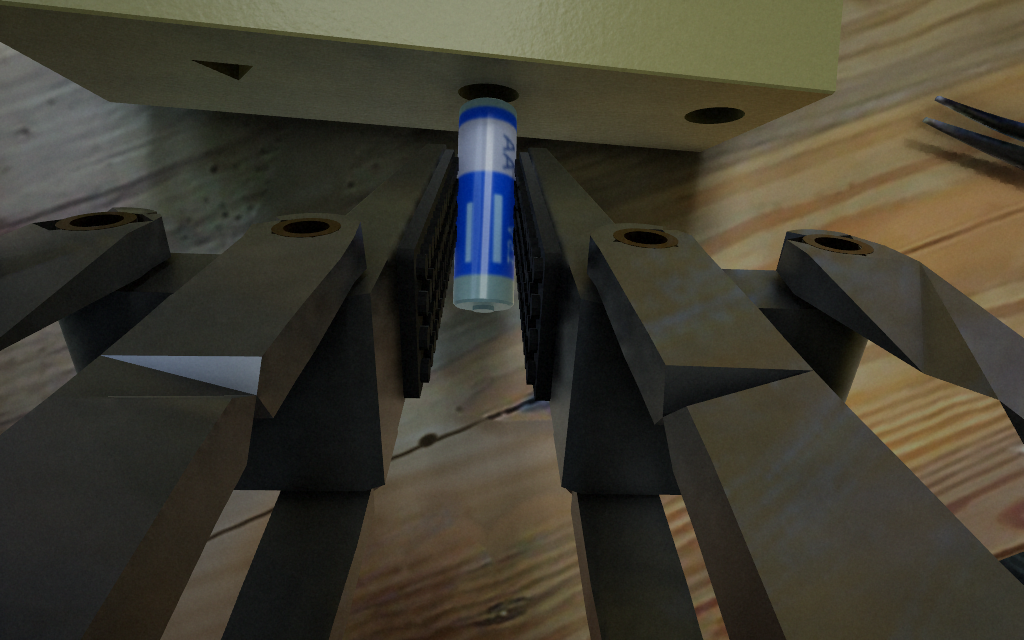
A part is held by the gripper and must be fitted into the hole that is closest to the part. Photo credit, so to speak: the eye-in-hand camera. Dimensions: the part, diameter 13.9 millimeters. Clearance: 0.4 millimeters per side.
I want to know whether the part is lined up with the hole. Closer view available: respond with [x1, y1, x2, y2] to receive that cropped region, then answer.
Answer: [360, 70, 620, 330]
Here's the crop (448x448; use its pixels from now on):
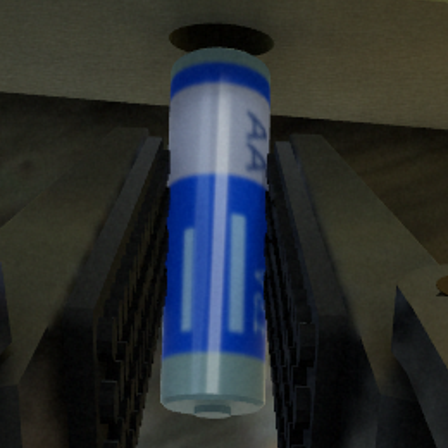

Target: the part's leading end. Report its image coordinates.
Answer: (220,72)

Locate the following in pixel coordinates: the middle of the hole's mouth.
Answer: (221,41)

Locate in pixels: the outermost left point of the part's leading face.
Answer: (171,69)

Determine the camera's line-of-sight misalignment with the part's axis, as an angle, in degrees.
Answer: 61.0°

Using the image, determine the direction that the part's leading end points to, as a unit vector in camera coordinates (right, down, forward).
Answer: [0.02, -0.99, 0.15]

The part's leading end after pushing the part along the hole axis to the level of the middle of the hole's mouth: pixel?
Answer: (222,42)

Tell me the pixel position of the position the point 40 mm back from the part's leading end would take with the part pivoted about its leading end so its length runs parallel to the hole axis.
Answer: (210,356)

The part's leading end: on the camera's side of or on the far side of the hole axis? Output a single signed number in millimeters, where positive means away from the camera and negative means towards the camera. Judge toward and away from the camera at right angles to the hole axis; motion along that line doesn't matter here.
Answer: 0.4

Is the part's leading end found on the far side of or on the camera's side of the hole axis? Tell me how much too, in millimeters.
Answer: Far side, 0.4 mm

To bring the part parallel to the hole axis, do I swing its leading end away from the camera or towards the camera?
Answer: Towards

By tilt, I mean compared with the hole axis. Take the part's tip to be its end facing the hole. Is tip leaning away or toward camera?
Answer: away

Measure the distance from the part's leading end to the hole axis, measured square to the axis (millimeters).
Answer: 0.4 mm
